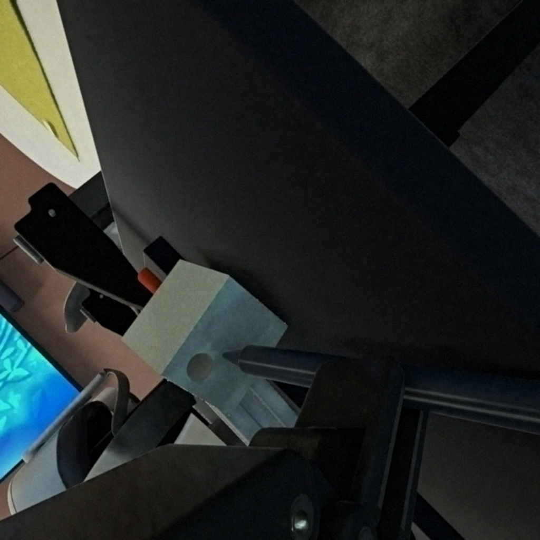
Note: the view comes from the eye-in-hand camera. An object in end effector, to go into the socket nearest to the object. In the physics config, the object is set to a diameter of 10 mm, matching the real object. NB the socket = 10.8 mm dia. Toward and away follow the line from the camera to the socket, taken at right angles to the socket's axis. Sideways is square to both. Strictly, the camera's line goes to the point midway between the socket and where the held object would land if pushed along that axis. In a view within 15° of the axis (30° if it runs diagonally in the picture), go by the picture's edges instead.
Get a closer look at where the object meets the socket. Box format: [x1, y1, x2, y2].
[160, 290, 340, 470]
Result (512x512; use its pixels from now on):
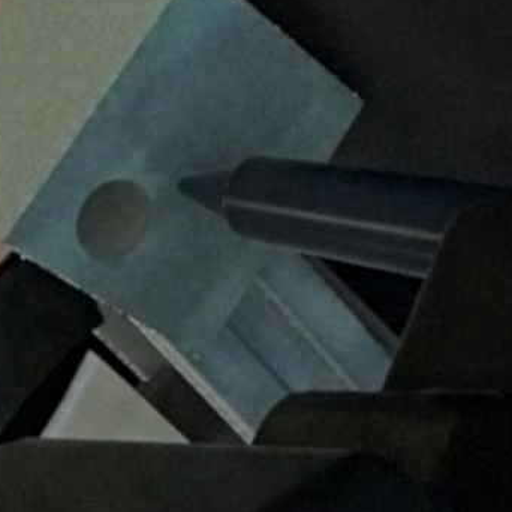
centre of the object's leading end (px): (181, 185)
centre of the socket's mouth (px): (114, 219)
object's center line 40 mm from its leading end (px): (420, 225)
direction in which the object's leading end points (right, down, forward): [-0.69, 0.04, 0.73]
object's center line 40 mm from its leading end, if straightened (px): (380, 310)
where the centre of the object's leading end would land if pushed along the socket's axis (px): (146, 163)
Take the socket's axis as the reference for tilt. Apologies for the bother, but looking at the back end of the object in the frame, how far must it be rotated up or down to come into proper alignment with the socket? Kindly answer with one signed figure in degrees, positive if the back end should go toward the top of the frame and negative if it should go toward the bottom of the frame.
-13°
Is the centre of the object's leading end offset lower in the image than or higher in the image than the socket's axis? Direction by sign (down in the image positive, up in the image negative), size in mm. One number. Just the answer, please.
-8.2
